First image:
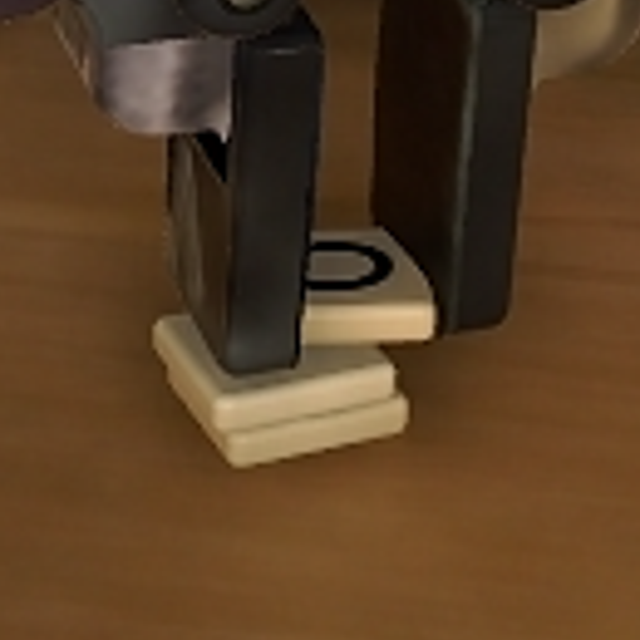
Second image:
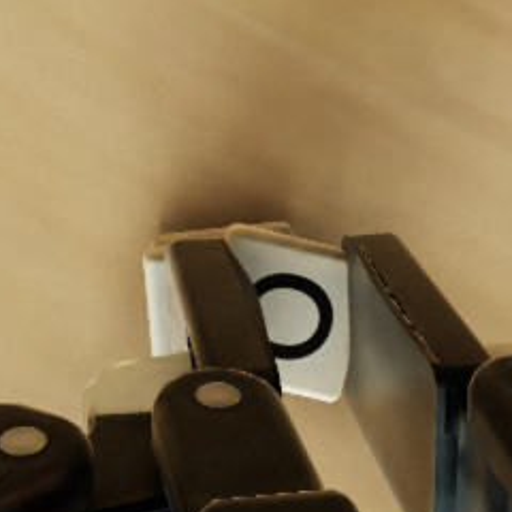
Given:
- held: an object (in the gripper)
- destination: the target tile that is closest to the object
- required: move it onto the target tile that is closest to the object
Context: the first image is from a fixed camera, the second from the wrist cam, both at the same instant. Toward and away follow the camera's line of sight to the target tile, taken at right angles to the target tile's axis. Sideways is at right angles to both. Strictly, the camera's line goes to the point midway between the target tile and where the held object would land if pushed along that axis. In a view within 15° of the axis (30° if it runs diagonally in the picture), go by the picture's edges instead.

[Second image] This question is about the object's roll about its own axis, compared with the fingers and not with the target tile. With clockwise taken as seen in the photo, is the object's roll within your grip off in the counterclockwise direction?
No
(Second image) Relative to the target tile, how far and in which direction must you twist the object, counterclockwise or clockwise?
Twist it 19.8° counterclockwise.
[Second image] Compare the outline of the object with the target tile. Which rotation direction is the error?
Clockwise
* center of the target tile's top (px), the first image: (274, 339)
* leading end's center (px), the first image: (333, 303)
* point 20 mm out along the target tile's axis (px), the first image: (277, 154)
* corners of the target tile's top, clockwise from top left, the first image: (149, 313), (326, 281), (402, 366), (217, 402)
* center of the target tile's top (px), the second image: (224, 319)
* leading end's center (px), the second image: (279, 307)
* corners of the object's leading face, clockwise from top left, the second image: (227, 218), (370, 253), (332, 394), (189, 360)
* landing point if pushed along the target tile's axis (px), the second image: (276, 302)
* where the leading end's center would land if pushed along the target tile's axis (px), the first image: (333, 320)
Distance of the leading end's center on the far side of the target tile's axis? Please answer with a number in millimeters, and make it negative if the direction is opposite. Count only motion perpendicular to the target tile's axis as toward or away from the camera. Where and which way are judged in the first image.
4
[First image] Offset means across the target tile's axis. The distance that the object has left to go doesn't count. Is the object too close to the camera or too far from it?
Too far
